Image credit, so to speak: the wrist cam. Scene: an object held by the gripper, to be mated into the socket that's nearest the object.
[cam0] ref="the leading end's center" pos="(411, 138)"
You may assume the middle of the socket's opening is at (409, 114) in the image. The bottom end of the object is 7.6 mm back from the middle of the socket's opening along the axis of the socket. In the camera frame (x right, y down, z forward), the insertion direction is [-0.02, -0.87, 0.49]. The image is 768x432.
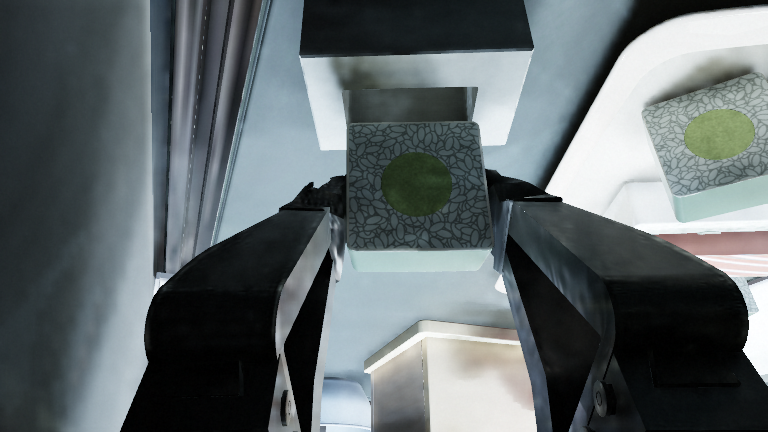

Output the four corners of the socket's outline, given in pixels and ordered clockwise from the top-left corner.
(341, 90), (478, 85), (469, 136), (348, 139)
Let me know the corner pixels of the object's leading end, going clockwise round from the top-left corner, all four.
(346, 121), (479, 119), (468, 153), (351, 155)
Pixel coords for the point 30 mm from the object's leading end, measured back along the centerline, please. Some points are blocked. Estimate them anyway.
(414, 236)
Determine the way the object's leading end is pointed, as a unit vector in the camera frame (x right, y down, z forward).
[-0.01, -0.94, 0.34]
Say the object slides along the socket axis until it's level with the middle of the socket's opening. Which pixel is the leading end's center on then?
(410, 118)
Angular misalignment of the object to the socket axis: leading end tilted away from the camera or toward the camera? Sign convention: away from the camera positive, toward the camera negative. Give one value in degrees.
-9.0
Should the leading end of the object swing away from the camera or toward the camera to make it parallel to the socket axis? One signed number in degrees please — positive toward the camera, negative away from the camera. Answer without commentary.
-9.0
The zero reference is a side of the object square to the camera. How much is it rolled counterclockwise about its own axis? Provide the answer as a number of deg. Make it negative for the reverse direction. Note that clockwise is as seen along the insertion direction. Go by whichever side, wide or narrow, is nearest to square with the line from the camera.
-3.2
